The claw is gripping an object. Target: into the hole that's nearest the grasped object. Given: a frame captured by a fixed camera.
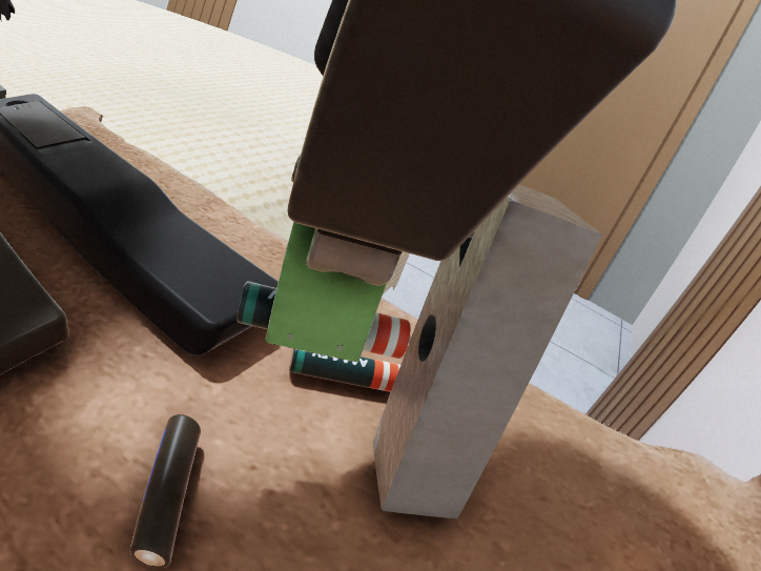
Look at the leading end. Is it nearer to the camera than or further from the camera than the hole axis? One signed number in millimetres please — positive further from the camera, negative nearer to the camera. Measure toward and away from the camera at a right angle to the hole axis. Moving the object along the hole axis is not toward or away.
0.9

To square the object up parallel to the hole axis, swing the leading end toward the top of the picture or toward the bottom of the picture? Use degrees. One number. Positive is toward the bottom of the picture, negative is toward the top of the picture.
0.4

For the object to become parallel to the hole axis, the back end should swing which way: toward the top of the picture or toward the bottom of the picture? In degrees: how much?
Up, 0.4 degrees

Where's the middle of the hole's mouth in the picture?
[426, 338]

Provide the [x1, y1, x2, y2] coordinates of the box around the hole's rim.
[418, 314, 436, 361]

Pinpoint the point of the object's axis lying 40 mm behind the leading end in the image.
[257, 305]

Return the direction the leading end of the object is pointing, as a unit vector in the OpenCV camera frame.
[0.89, 0.22, 0.40]

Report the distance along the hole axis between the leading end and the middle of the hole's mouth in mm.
4.4 mm

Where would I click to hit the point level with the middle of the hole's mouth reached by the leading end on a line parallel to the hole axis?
[424, 344]

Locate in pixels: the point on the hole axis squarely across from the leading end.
[410, 334]

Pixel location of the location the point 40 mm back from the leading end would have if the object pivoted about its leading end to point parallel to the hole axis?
[257, 304]
